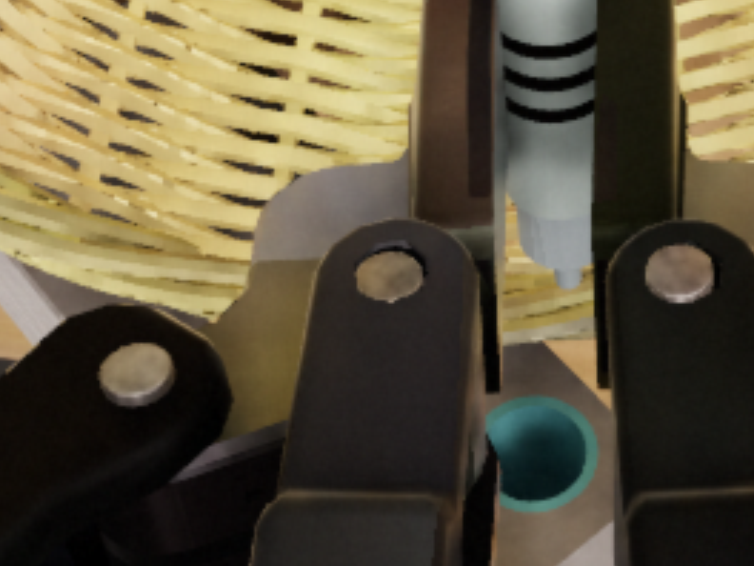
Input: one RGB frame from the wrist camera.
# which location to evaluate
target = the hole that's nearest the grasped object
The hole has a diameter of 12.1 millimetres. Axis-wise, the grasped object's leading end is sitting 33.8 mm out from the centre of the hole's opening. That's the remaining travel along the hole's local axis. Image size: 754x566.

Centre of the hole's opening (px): (533, 453)
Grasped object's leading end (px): (568, 285)
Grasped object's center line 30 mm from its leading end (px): (554, 78)
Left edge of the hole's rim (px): (480, 457)
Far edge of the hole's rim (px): (530, 406)
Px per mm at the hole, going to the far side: 7.9
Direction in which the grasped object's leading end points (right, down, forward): [0.04, 0.71, 0.70]
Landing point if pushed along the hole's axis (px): (579, 444)
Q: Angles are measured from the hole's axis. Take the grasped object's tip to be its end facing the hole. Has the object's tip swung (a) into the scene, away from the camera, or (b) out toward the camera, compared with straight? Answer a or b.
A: b
